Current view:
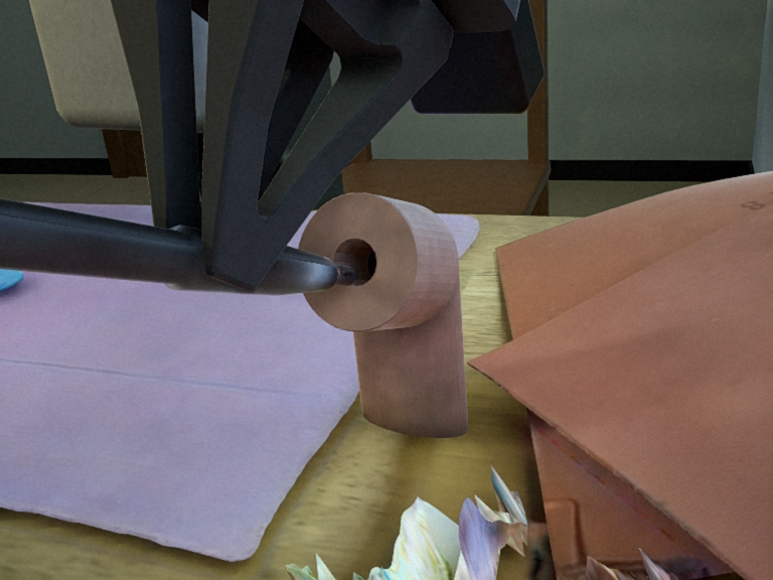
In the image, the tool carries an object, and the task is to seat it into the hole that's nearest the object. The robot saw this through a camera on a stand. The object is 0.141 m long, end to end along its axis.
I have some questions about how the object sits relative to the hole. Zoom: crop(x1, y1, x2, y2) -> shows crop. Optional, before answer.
crop(250, 220, 390, 360)
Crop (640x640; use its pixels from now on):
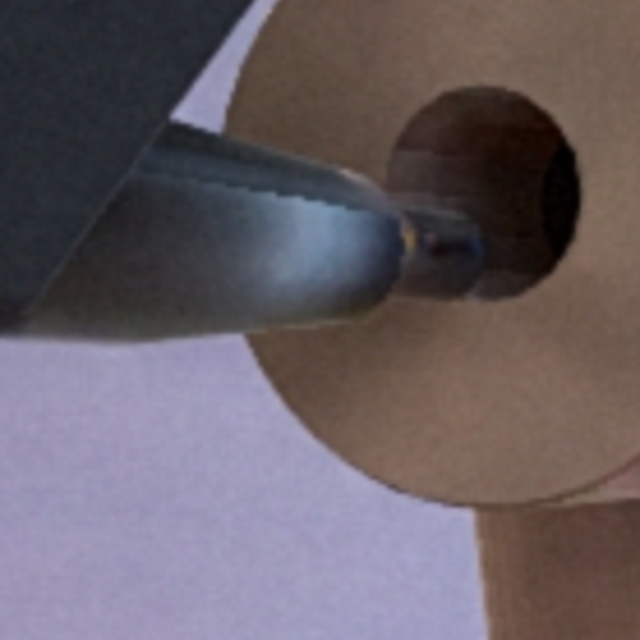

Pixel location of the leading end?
(445, 256)

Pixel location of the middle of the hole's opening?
(481, 193)

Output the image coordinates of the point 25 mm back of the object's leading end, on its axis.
(195, 223)

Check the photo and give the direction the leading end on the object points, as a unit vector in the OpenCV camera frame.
[0.49, 0.05, 0.87]

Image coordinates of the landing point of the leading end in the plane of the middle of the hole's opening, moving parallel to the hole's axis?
(465, 257)

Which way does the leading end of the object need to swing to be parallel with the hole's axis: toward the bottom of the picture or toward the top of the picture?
up

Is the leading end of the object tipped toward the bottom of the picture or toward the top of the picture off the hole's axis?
down

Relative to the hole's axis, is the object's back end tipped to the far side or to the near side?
far side
